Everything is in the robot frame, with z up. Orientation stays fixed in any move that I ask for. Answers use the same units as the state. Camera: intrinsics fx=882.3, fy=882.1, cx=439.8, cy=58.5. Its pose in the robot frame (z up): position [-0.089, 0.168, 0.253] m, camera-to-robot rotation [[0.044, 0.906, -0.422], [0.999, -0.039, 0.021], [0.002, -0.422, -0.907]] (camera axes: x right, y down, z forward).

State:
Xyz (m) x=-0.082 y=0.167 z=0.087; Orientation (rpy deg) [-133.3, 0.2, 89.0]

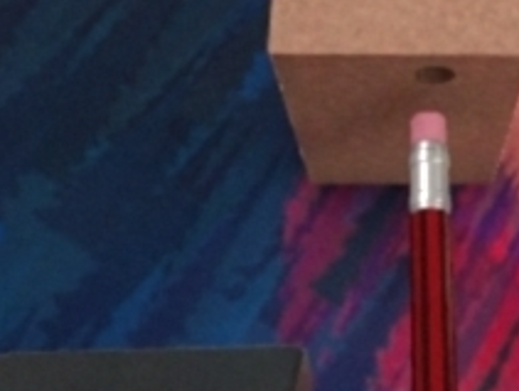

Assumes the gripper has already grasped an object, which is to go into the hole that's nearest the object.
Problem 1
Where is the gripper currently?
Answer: x=-0.082 y=0.167 z=0.087
